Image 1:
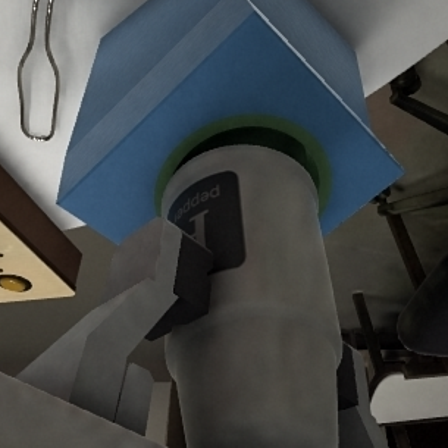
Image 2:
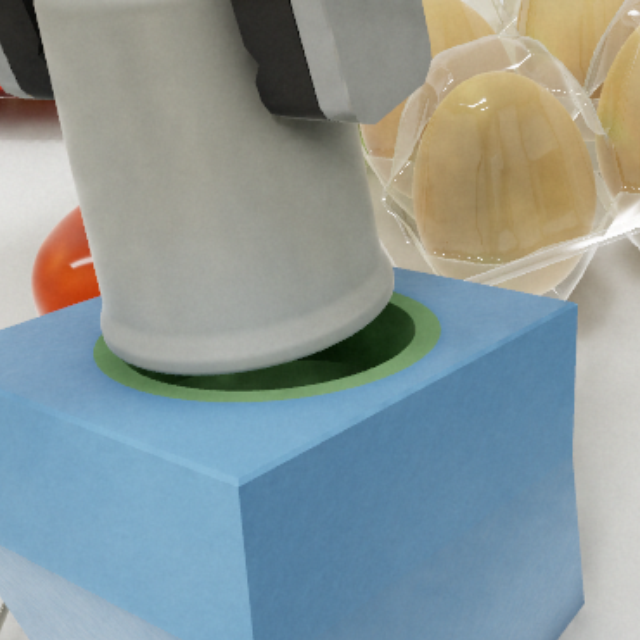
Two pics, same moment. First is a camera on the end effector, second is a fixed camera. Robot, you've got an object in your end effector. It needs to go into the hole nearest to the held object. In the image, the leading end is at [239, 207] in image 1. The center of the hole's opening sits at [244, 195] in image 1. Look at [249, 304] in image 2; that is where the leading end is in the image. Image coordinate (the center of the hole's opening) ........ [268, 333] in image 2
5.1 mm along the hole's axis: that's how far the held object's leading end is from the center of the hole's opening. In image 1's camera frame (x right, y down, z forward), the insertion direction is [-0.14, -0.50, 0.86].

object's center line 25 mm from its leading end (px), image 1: [245, 271]
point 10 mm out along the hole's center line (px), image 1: [251, 214]
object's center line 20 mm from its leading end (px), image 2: [223, 183]
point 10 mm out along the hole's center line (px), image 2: [263, 272]
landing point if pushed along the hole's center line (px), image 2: [252, 335]
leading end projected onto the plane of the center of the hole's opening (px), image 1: [236, 197]
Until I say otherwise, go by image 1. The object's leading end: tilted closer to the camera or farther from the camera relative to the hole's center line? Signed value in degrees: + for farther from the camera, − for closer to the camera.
-4
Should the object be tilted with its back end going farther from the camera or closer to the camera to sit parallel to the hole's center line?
closer
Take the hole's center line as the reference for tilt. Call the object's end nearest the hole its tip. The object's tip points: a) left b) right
b
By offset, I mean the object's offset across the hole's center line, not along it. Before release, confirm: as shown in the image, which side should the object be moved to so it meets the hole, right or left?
Right
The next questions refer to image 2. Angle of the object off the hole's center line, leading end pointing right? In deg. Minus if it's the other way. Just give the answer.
6
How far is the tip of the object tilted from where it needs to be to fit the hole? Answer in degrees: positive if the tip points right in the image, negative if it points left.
+6°
